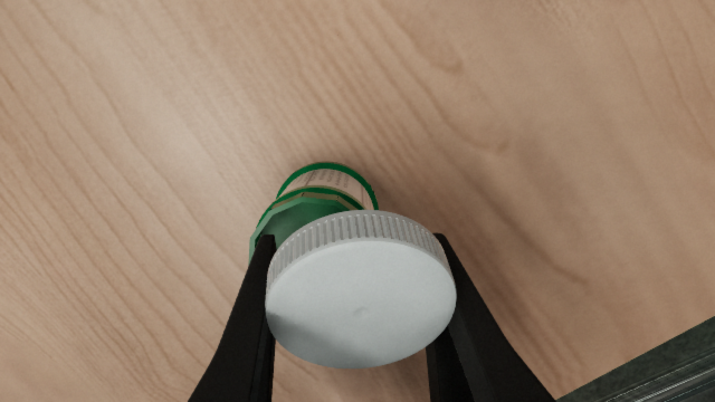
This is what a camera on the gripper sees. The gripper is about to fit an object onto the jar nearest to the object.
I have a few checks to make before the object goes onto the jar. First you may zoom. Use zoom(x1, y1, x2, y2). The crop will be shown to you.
zoom(220, 12, 610, 402)
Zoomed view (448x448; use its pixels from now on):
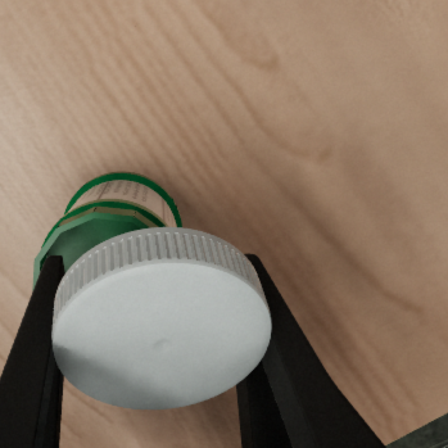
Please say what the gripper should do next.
Tilt the object's tail end 8 degrees to the left and 21 degrees nearer to the camera, pivoting on its leading end. Move the object 11.8 mm to the left and 3.1 mm further from the camera. Then guide it straight on.
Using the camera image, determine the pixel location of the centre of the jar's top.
(107, 286)
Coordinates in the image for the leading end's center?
(159, 309)
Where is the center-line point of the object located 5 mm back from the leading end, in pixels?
(161, 329)
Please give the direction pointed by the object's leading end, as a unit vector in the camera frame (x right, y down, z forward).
[-0.09, -0.58, 0.81]
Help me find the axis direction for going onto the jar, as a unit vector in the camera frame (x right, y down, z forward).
[0.00, -0.24, 0.97]
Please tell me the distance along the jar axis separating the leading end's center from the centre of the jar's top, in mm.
16.0
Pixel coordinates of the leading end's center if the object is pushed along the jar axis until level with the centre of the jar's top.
(159, 280)
